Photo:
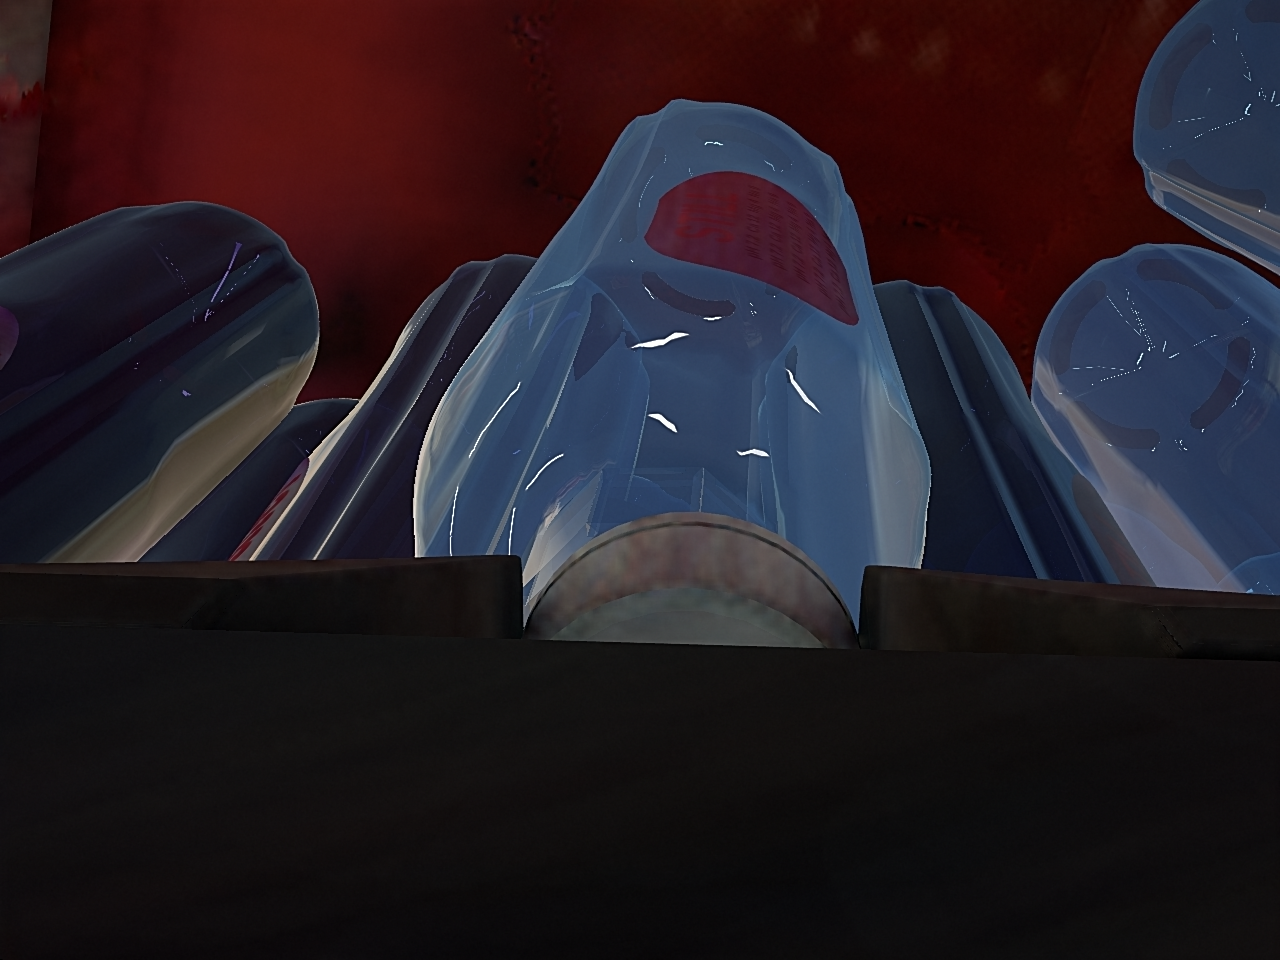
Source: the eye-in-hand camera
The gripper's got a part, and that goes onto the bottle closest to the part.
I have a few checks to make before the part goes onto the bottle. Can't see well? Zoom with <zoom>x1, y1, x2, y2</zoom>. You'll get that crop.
<zoom>400, 330, 1030, 960</zoom>
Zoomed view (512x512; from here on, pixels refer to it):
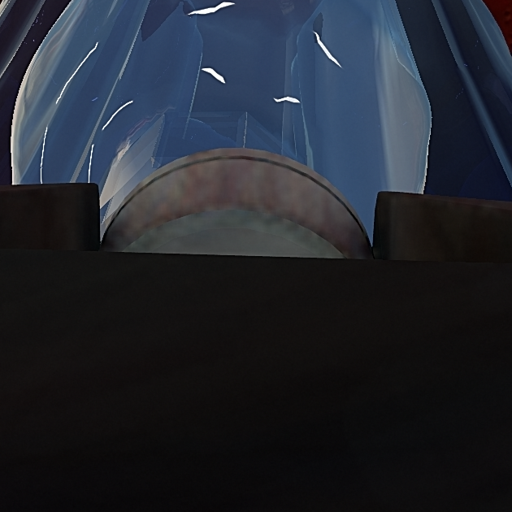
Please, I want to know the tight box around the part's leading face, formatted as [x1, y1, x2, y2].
[97, 146, 375, 405]
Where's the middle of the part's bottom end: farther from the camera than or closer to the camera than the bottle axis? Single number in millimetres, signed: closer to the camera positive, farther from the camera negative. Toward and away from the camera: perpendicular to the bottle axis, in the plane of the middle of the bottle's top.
-1.2
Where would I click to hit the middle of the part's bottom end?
(235, 280)
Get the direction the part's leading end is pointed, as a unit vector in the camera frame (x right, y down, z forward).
[0.05, -0.26, 0.96]
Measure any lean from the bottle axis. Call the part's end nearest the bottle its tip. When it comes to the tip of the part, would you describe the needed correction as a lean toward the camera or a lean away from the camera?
Toward
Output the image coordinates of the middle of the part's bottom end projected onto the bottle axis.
(199, 265)
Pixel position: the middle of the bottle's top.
(201, 256)
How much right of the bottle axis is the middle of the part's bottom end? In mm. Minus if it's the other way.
4.3
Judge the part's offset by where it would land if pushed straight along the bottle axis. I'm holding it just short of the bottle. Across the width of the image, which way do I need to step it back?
To the left.
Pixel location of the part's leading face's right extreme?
(374, 297)
